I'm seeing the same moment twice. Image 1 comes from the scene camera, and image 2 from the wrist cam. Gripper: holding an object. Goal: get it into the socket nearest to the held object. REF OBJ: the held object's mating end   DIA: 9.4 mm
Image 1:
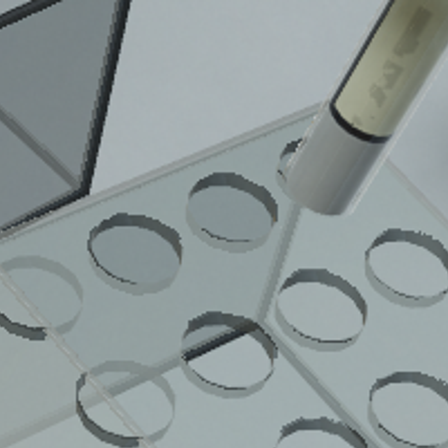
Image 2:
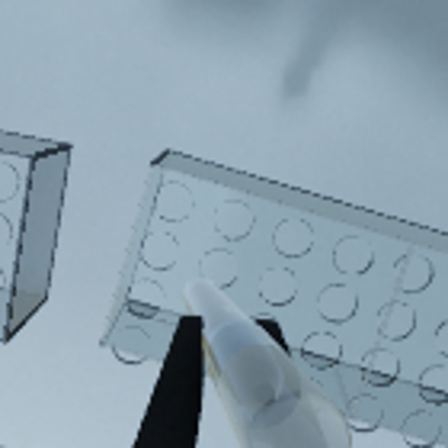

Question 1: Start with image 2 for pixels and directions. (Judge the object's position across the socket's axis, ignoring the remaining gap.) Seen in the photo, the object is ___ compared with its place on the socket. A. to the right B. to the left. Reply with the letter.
B
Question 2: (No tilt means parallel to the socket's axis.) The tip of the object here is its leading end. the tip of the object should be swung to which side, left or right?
right
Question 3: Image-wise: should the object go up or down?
Up
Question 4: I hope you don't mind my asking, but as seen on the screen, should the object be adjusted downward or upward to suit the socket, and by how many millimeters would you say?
Upward, 2 mm
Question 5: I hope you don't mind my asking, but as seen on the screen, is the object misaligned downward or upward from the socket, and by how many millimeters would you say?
Downward, 2 mm
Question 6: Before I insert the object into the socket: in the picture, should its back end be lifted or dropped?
Dropped
